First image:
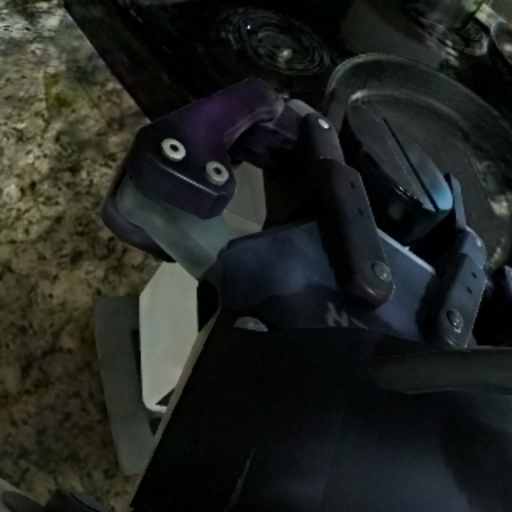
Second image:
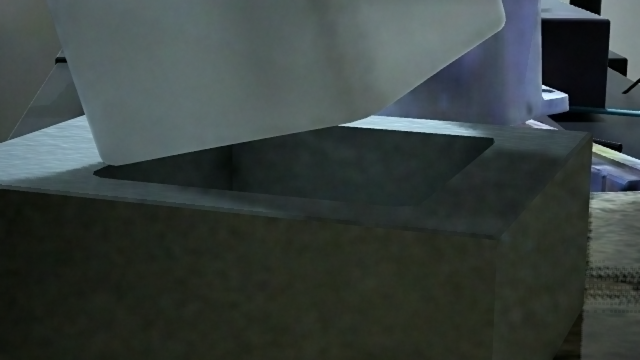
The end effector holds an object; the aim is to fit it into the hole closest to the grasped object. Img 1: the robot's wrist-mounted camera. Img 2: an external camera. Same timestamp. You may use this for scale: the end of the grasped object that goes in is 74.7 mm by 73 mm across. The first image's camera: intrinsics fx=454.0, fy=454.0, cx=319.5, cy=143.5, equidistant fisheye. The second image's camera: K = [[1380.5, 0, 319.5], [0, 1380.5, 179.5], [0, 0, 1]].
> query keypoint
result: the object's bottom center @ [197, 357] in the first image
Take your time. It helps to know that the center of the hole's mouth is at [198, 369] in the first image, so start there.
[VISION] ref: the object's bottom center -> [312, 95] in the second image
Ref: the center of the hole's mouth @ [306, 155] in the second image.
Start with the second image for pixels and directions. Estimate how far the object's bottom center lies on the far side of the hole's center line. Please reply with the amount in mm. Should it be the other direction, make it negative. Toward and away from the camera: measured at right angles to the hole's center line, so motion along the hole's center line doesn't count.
-4.1

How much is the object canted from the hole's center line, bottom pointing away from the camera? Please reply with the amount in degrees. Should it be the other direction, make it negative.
0

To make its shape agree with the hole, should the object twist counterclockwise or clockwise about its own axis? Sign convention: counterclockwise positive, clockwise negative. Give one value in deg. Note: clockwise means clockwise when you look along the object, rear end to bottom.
11

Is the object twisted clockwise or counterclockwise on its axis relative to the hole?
Clockwise

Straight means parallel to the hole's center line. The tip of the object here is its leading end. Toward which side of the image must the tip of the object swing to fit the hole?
Left

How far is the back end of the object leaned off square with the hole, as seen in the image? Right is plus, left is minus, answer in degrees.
-18°

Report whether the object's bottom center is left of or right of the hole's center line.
Right

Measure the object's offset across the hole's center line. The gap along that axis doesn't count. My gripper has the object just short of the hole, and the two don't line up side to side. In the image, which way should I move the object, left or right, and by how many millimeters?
Left, 1.2 mm
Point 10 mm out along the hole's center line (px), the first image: [201, 365]
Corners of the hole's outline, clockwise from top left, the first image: [127, 316], [239, 306], [272, 416], [152, 439]
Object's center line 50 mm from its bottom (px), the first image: [241, 318]
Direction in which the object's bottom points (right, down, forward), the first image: [-0.61, 0.70, 0.39]
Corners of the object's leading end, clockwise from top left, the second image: [96, 171], [268, 75], [515, 22], [371, 121]
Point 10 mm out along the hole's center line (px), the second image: [306, 113]
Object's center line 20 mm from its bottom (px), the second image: [285, 10]
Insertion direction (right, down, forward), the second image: [-0.01, 0.97, 0.23]
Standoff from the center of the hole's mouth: 15.0 mm
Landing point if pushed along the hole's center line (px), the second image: [311, 159]
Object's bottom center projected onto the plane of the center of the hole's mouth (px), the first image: [193, 364]

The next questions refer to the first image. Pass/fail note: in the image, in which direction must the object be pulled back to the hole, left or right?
Right
